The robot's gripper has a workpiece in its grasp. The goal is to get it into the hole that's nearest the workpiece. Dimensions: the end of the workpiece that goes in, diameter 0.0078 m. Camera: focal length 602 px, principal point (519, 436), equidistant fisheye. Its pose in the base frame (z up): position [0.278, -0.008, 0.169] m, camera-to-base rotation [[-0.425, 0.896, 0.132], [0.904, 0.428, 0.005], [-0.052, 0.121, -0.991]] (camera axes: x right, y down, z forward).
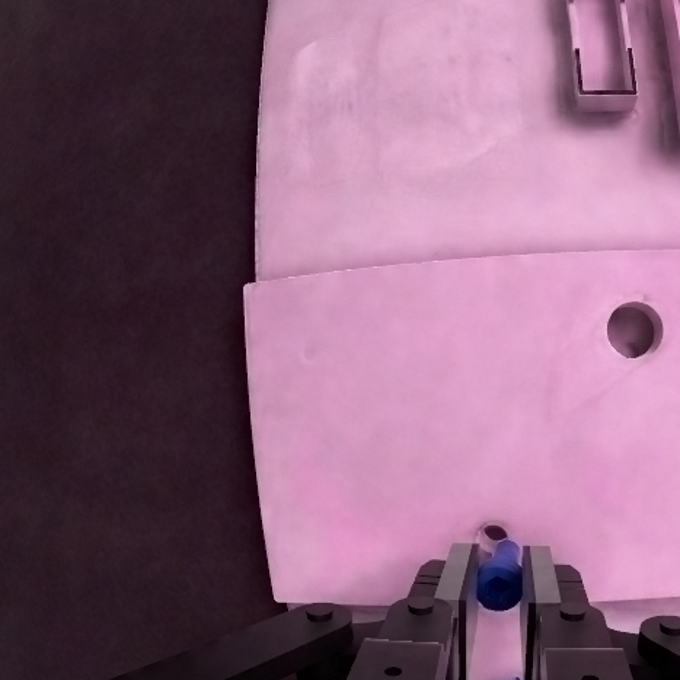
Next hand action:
Swing the workpiece's rear end 3 deg toward the camera, pivoting on its leading end. Move the workpiece 5.0 mm left and 0.9 mm toward the camera. Then slide it straight in.
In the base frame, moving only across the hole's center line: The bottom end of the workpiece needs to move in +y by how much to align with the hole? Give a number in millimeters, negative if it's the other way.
-5.1
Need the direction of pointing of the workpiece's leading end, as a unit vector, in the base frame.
[-0.05, -0.01, -1.00]
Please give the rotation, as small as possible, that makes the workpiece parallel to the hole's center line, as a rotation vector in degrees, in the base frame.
[0, -3, 0]
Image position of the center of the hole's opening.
(493, 539)
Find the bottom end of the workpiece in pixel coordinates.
(507, 552)
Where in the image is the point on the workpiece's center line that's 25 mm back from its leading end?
(498, 587)
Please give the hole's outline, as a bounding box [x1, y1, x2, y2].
[479, 525, 507, 552]
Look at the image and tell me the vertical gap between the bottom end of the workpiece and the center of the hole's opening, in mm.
5.3 mm
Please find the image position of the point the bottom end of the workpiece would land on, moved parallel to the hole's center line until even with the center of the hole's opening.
(508, 546)
